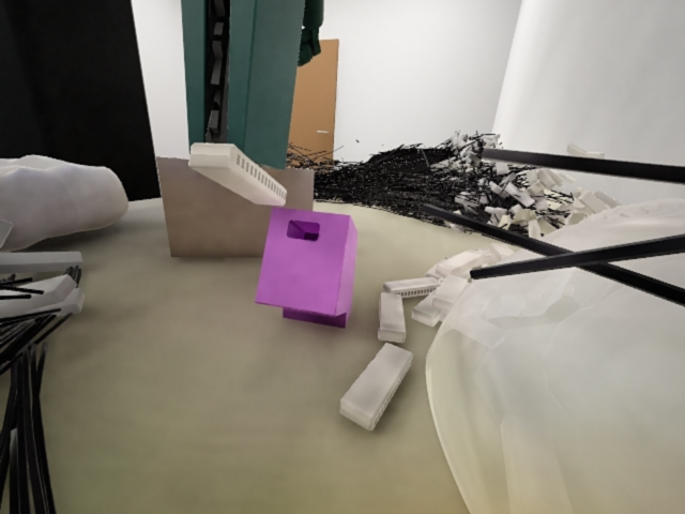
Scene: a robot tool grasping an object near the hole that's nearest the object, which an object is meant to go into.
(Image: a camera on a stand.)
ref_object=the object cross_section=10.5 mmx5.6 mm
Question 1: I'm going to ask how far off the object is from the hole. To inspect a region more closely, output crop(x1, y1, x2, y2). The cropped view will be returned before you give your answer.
crop(200, 120, 350, 270)
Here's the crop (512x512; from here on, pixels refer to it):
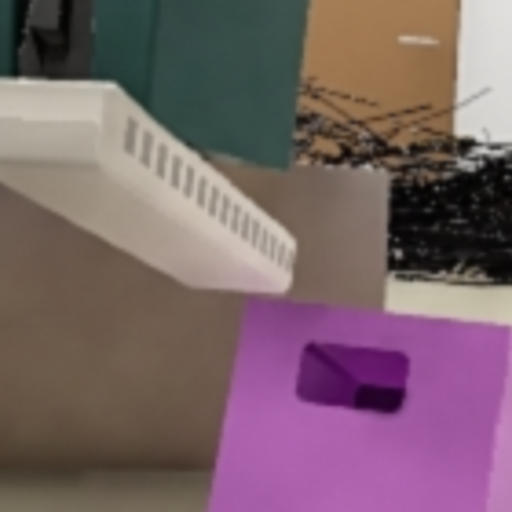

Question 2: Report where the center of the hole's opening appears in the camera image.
(352,377)

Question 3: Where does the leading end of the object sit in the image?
(242,262)

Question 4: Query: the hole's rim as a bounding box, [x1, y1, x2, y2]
[293, 340, 411, 414]

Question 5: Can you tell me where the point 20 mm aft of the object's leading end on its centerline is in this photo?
(135,188)

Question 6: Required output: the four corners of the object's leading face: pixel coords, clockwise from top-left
(193,229), (300,236), (292,296), (186,288)

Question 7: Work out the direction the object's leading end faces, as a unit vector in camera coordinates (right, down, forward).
[0.15, 0.06, 0.99]

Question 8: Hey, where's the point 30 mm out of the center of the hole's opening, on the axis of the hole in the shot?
(229,277)

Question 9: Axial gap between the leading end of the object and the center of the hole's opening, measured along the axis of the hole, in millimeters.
8 mm

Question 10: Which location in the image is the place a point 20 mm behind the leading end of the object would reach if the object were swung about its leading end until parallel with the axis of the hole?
(136,169)

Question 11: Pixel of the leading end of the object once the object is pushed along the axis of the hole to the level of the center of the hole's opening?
(272,288)

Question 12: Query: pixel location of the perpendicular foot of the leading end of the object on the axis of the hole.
(328,357)

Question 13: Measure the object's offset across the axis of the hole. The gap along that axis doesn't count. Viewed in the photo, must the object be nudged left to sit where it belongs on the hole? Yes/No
No

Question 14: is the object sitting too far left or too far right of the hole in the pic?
too far left

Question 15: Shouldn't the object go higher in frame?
No

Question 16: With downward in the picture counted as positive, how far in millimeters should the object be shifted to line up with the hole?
+9 mm

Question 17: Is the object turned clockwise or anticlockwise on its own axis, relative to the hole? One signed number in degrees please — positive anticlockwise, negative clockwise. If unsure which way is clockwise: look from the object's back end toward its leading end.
2

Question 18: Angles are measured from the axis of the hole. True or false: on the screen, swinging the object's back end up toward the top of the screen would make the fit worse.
False

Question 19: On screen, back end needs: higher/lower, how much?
Higher, 4°

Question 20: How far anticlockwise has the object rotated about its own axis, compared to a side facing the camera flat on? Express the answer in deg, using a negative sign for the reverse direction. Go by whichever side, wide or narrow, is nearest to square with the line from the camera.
29
